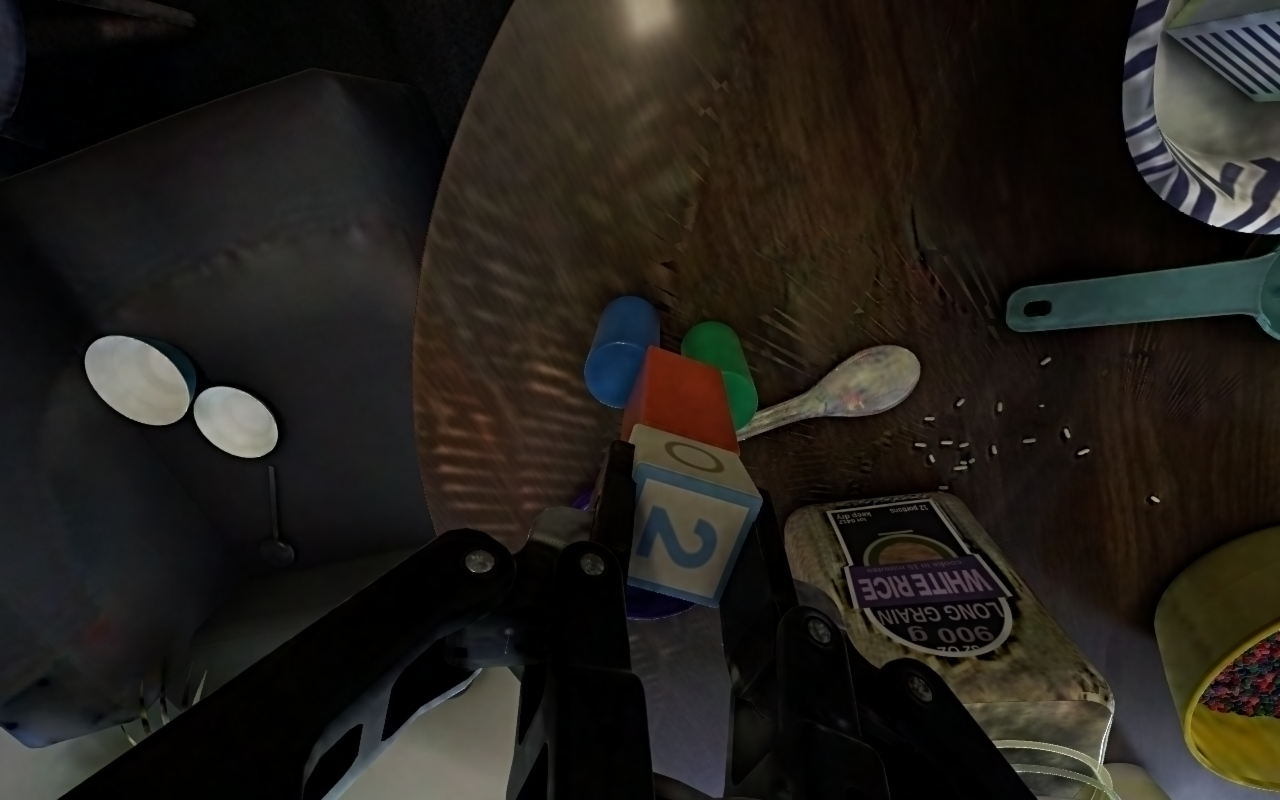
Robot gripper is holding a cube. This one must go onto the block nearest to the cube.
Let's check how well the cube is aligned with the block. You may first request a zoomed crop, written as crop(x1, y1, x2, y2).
crop(530, 370, 770, 610)
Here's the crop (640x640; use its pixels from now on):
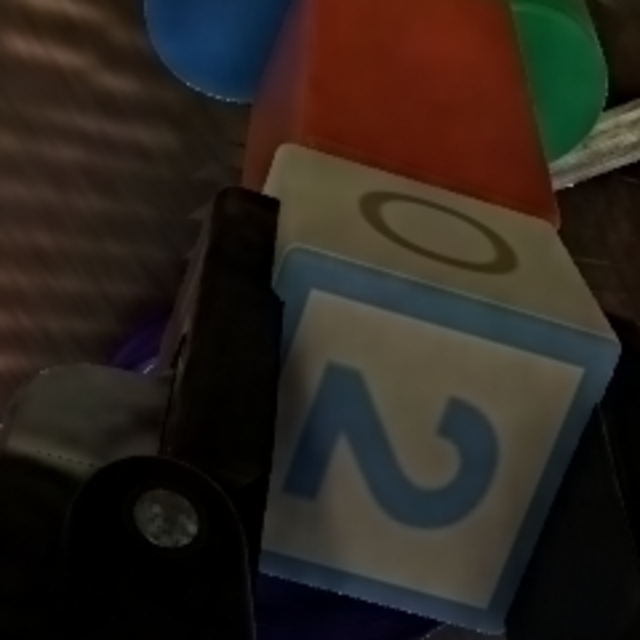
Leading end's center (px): [371, 308]
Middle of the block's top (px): [385, 287]
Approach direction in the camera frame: [0.04, -0.46, 0.89]
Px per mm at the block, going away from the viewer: 7.5
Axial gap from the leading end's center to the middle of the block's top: 5 mm
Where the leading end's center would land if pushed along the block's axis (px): [371, 281]
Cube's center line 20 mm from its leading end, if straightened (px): [373, 435]
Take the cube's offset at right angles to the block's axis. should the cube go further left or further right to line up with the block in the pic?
further right
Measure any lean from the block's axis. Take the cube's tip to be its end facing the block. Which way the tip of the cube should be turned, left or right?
It should be turned to the right.
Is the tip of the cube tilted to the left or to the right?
The tip is tilted to the left.
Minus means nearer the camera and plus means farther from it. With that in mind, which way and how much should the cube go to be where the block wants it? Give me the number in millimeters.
+1 mm
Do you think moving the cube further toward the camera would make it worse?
Yes
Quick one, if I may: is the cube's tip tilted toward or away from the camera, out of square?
Away
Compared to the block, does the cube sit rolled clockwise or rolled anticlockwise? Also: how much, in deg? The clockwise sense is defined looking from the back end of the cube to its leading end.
1 deg anticlockwise
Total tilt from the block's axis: 13 deg
